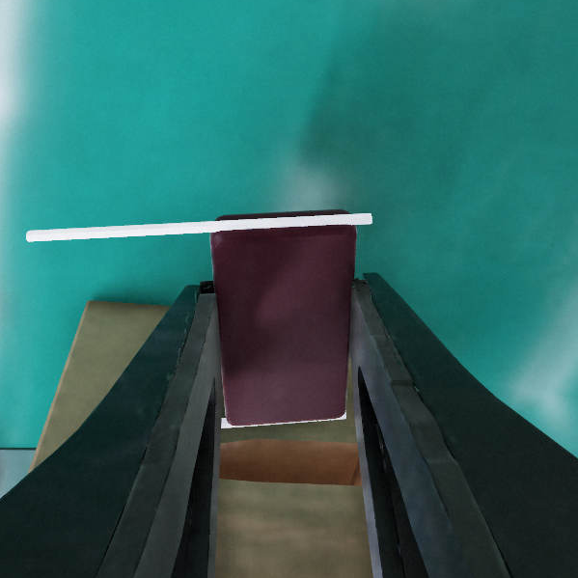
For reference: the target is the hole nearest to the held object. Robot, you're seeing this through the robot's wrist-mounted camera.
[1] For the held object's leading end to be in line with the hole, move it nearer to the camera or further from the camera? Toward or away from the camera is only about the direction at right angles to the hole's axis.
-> further
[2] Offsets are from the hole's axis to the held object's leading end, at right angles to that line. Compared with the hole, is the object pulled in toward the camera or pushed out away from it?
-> Pulled in
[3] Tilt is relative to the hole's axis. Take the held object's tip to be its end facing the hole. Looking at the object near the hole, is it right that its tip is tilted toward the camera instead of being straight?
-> Yes
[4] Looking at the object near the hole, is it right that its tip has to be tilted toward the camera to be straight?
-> No
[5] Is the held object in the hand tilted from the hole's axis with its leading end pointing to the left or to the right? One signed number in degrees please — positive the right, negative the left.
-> 9.2
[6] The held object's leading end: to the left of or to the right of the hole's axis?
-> left
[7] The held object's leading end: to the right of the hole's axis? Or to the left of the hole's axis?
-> left
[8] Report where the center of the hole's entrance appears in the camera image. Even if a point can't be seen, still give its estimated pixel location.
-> (249, 459)
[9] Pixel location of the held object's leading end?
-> (221, 424)
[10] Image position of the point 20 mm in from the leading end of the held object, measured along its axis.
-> (214, 340)
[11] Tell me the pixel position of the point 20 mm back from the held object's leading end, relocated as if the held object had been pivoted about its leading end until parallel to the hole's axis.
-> (233, 346)
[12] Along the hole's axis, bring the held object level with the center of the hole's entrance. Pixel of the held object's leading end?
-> (216, 464)
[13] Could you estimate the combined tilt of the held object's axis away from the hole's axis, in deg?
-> 9.5
